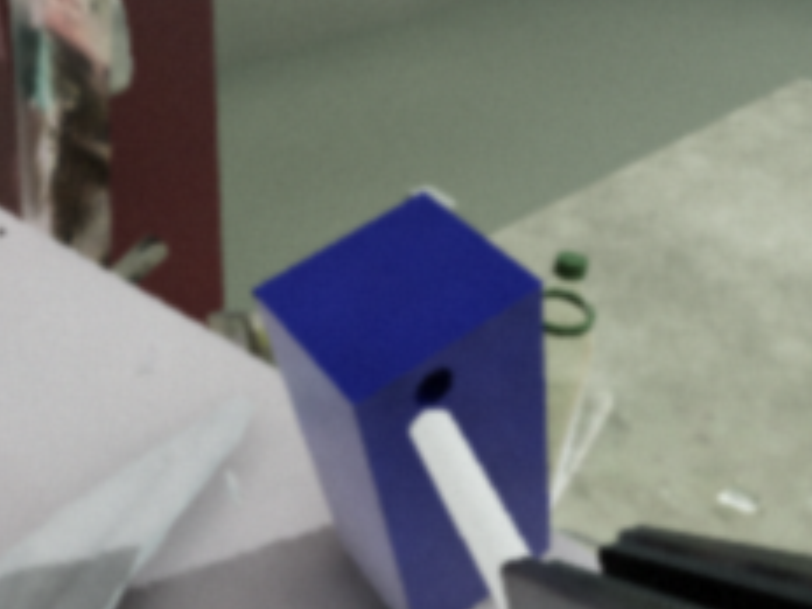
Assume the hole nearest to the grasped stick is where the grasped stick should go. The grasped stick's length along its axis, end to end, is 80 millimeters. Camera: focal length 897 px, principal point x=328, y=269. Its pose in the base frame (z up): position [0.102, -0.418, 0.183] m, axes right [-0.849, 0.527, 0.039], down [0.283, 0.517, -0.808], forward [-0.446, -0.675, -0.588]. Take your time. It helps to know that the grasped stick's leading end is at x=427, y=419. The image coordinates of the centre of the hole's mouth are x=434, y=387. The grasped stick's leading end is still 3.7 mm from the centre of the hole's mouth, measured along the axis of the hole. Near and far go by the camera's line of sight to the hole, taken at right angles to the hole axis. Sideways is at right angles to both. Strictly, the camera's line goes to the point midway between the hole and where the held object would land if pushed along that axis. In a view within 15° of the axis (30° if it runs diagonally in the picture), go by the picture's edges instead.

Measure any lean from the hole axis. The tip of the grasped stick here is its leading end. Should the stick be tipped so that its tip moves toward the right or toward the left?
Its tip should move toward the left.
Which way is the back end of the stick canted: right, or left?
It's canted left.
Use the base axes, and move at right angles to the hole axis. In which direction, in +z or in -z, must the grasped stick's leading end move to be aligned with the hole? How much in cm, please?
+z, 0.20 cm
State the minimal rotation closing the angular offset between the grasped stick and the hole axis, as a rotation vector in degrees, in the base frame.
[1, 0, 14]
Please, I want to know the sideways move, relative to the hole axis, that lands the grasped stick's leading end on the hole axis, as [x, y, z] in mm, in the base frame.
[-3.9, 0.0, 2.0]
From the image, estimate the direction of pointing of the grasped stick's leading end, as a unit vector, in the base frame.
[-0.24, -0.97, 0.02]
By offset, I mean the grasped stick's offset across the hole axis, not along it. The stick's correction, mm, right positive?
4.4 mm
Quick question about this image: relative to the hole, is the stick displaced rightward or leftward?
It's displaced leftward.
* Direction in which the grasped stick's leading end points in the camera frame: [-0.31, -0.59, 0.75]
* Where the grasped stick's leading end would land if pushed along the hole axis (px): x=413, y=404
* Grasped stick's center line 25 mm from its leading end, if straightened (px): x=535, y=532
